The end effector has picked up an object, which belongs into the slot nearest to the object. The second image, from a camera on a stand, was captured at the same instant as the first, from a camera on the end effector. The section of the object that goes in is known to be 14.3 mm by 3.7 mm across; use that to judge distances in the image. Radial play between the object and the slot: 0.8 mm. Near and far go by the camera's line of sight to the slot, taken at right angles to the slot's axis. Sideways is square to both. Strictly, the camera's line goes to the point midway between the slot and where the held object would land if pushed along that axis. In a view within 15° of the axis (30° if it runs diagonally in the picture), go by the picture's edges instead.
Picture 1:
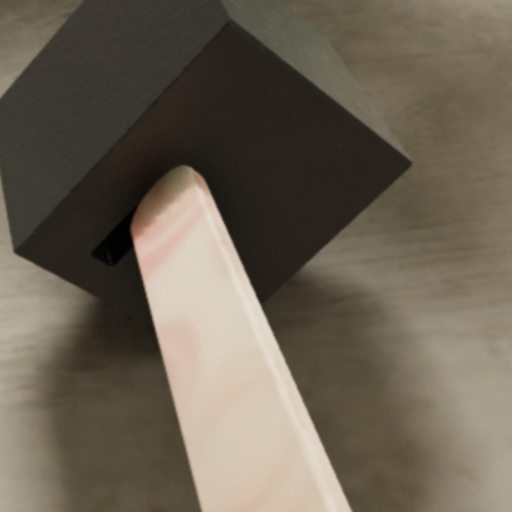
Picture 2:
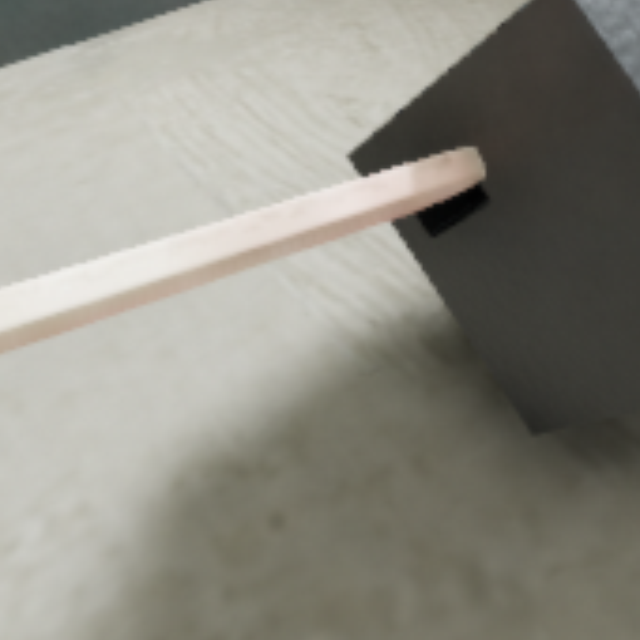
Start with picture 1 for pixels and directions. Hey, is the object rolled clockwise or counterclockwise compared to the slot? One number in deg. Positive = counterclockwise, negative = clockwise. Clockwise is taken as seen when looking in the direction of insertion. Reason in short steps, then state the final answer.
Across its leading end, its midline runs from x=143, y=211 to x=181, y=170
Matched to the slot, that would run from x=143, y=211 to x=180, y=169
So it's rolled about 2° clockwise
=> -2
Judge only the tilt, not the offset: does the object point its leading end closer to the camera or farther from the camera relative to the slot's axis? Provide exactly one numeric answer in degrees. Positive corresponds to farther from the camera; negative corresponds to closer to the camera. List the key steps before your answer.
If it were straight, the object would be seen about 38° from end-on
It's seen about 24° from end-on
Its tail end leans 38 - 24 = 14° closer to the camera, so its leading end points farther from the camera
=> 14
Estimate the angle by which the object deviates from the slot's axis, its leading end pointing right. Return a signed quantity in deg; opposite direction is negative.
1
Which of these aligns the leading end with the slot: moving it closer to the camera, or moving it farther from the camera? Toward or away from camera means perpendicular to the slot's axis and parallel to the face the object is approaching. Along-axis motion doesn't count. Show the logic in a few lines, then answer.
Picture 1: leading end at x=162, y=190, slot at x=131, y=230
Picture 2: leading end at x=467, y=171, slot at x=448, y=204
Let g be the gap along the axis, d the offset away from picture 1's camera, and s the offset to the right in picture 1
s ≈ 6.9 mm
In picture 1 it looks -4.6 mm out along the axis: 0.64 g + 0.77 d - 0.02 s = -4.6
In picture 2 it looks -2.0 mm across the axis (down is positive): 0.82 d + 0.57 s = -2.0
Solving: g = 1.7 mm, d = -7.2 mm
=> farther
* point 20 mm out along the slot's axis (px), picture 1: x=155, y=308
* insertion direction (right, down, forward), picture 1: [-0.21, -0.62, 0.76]
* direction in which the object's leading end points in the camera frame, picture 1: [-0.13, -0.44, 0.89]
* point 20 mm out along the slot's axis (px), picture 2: x=332, y=285
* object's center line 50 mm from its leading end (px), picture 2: x=75, y=299
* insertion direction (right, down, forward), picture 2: [0.73, -0.43, 0.54]
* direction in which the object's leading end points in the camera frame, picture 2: [0.78, -0.20, 0.60]
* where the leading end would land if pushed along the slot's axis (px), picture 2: x=476, y=164
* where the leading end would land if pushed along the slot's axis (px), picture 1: x=159, y=184
